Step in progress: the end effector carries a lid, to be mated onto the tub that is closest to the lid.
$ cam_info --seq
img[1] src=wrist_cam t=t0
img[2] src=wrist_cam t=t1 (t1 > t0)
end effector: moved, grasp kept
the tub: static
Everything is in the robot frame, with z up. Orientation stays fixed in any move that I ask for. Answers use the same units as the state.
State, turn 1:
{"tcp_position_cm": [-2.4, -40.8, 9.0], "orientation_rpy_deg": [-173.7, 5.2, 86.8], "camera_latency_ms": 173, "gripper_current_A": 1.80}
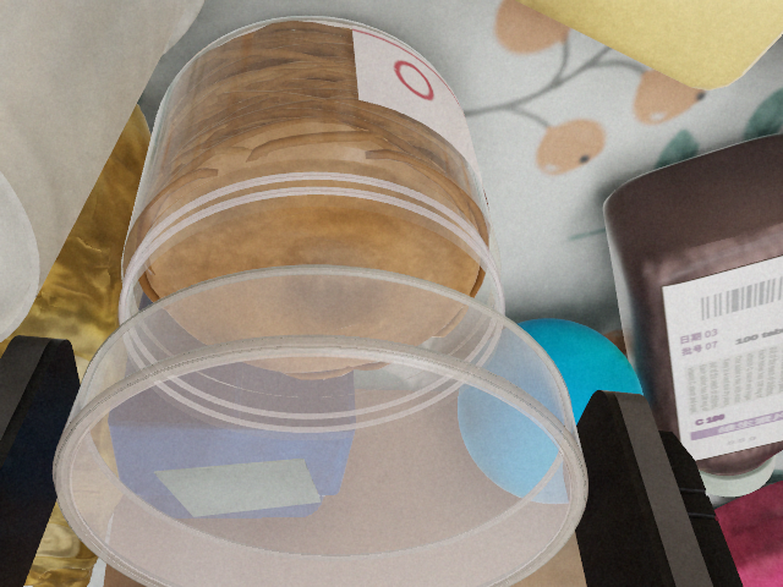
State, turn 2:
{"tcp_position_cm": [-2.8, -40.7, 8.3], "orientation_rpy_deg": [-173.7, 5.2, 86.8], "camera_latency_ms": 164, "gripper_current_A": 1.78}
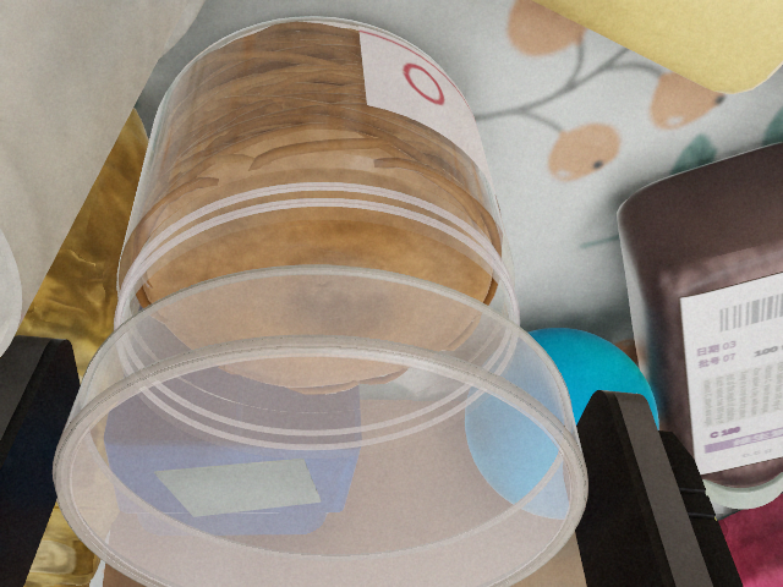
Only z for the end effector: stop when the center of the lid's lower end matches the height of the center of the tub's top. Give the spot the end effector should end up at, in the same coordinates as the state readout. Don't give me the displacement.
[-2.8, -40.7, 5.9]

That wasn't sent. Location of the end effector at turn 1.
[-2.4, -40.8, 9.0]
